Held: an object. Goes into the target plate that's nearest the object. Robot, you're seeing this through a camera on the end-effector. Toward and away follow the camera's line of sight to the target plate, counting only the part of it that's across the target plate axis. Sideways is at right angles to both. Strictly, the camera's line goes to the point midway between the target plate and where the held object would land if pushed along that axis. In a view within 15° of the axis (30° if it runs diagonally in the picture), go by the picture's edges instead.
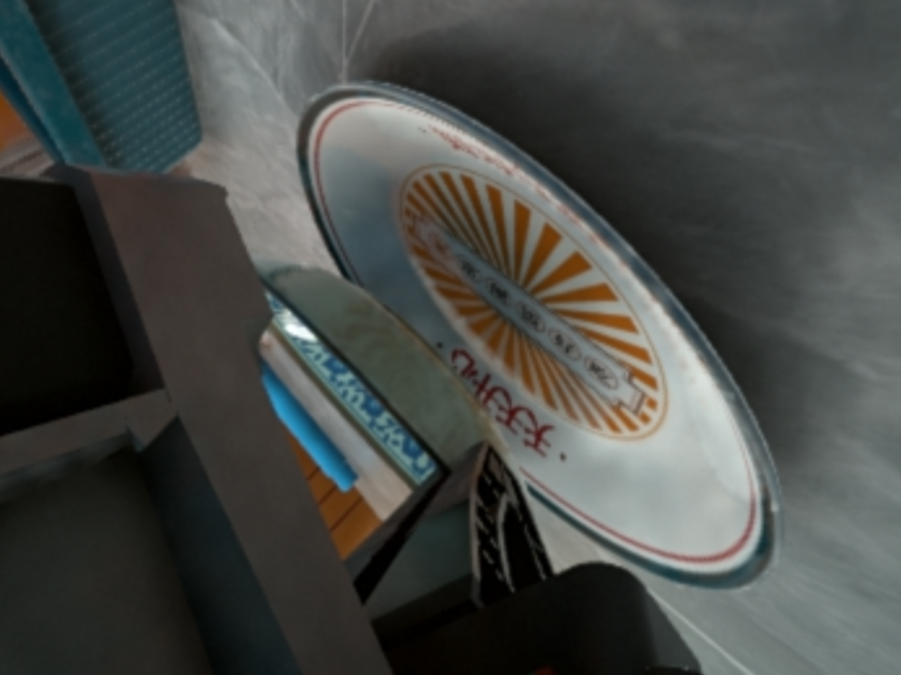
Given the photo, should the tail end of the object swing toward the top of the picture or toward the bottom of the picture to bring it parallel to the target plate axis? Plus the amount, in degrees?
up, 3°

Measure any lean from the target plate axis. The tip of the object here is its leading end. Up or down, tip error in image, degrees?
Up 3°

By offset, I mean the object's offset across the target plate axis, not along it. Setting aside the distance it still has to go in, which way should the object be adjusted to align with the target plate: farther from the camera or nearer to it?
Nearer

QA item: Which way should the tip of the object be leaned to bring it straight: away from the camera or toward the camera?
The tip should be leaned 5° away from the camera.

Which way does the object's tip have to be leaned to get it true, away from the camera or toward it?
Away
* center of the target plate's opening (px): (477, 341)
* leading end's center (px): (418, 365)
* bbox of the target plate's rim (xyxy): [300, 93, 767, 583]
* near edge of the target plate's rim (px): (595, 235)
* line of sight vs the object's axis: 80°
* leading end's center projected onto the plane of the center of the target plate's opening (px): (438, 346)
